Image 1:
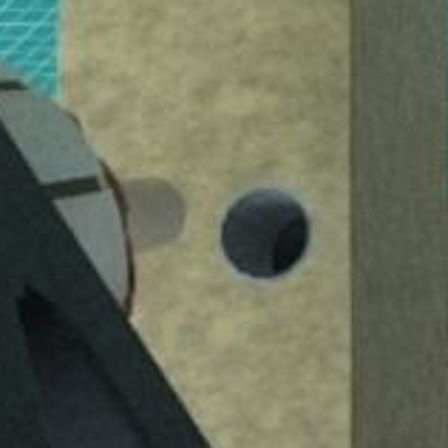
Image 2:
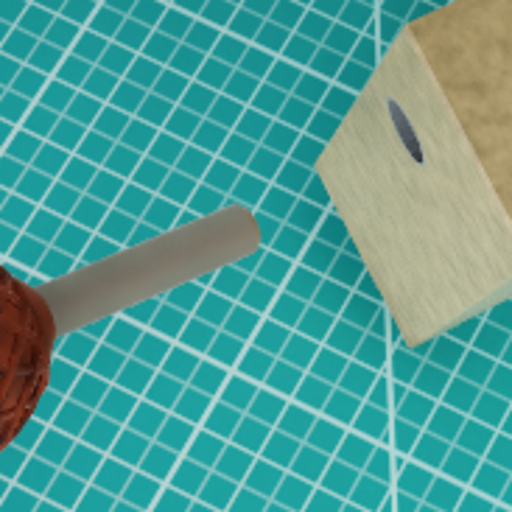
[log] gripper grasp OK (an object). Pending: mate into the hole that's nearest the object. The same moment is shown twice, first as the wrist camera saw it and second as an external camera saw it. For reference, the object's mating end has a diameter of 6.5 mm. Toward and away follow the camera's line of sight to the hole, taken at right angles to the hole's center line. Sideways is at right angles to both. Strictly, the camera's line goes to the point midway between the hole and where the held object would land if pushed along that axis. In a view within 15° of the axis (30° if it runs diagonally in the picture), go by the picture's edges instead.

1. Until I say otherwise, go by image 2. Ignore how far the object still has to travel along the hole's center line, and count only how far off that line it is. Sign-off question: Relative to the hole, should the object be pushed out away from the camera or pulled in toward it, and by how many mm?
Out away from the camera, 2 mm

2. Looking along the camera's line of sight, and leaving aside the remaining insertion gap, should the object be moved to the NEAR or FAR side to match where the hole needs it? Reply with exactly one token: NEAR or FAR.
FAR

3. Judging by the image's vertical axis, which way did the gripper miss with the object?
Down

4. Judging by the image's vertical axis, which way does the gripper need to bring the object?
Up

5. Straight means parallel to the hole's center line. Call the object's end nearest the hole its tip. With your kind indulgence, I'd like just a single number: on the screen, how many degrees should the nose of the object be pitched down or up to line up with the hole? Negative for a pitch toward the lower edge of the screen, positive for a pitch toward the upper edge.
+3°

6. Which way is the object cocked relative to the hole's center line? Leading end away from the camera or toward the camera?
Away

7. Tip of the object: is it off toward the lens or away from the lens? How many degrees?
Away from the lens, 14°
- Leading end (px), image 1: (153,212)
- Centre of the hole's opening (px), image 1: (264,233)
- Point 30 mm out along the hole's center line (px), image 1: (146,180)
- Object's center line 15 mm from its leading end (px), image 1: (91,226)
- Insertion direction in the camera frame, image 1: [0.51, 0.17, 0.84]
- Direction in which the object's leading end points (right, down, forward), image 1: [0.48, -0.07, 0.88]
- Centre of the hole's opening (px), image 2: (405,131)
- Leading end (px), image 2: (250,225)
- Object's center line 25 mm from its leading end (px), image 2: (68,302)
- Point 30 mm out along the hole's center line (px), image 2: (191,237)
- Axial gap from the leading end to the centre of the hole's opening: 23 mm
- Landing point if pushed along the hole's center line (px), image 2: (415,143)
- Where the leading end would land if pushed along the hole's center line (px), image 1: (243,250)
